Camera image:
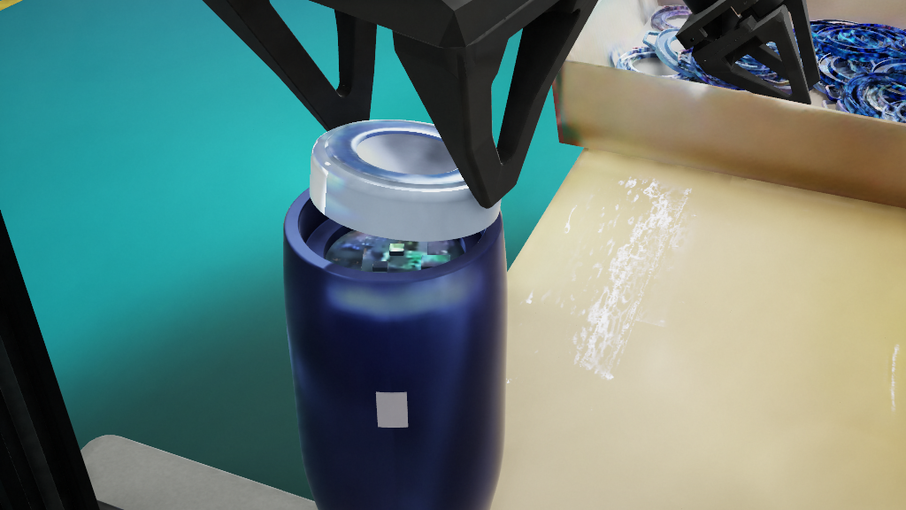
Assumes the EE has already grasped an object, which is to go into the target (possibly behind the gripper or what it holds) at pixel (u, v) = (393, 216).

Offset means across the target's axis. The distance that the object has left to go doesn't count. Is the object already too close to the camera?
Yes
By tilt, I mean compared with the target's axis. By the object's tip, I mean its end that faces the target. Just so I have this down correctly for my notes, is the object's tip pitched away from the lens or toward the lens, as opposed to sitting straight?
Toward
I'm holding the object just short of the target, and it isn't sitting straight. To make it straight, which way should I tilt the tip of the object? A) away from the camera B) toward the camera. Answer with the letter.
A
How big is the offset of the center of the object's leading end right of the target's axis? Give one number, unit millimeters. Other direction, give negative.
4.1
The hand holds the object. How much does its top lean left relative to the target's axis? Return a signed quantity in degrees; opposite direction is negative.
-7.4
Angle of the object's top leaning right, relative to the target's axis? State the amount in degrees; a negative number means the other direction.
7.4
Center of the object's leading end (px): (405,196)
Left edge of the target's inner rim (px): (298,220)
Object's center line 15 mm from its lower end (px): (410,152)
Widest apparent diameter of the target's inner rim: 189 px
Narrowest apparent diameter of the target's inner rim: 103 px
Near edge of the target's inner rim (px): (395,272)
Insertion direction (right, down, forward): [0.00, 0.81, 0.58]
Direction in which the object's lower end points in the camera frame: [-0.12, 0.87, 0.47]
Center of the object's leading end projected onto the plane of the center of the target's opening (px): (406,229)
